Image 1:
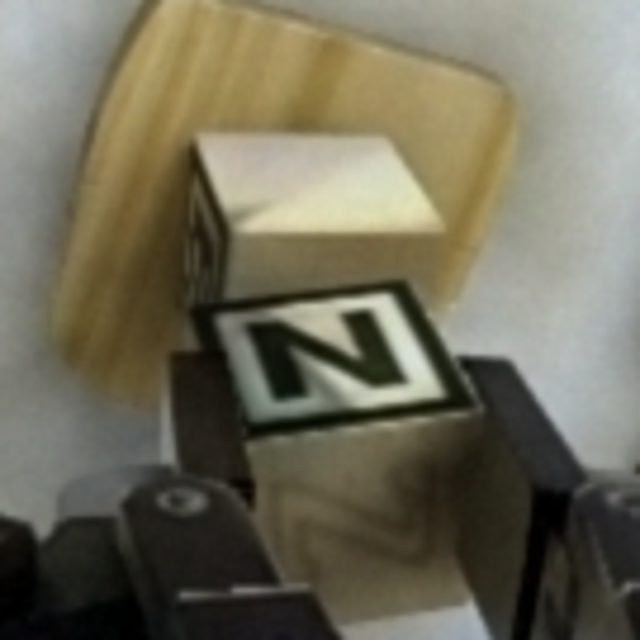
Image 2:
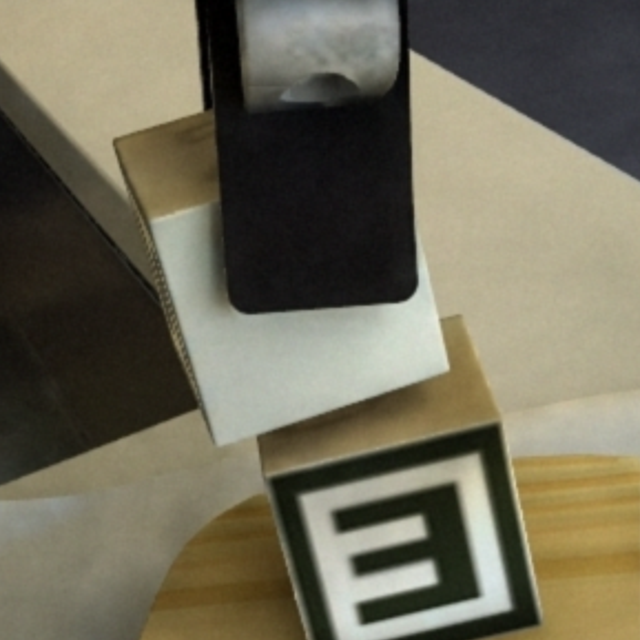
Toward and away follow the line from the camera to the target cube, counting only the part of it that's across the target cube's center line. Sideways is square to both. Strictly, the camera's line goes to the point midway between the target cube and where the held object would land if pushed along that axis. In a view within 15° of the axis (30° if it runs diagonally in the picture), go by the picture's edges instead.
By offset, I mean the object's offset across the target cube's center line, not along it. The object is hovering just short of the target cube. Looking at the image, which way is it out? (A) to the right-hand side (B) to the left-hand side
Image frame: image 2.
B
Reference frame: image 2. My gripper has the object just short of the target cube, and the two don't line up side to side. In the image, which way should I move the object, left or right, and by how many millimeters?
Right, 6.4 mm
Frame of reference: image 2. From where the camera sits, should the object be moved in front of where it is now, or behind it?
in front
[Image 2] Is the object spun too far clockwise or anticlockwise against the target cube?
anticlockwise
